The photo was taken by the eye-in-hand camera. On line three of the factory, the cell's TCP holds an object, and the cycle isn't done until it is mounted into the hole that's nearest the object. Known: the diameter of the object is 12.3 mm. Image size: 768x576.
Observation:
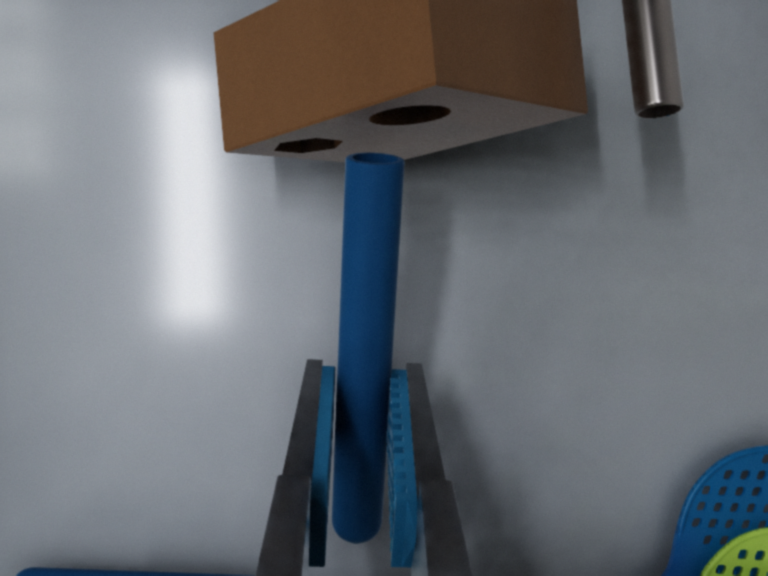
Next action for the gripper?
Tilt the object's rear end 9° right and 22° towards the camera, pivoting on its leading end. Shift the object 8.0 mm right and 2.2 mm towards the camera. Then guide it straight in.
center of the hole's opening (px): (409, 115)
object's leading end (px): (375, 158)
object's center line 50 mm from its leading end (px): (364, 375)
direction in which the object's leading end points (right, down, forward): [0.05, -0.94, -0.35]
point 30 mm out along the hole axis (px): (423, 261)
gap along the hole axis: 7.6 mm
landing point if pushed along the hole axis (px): (371, 121)
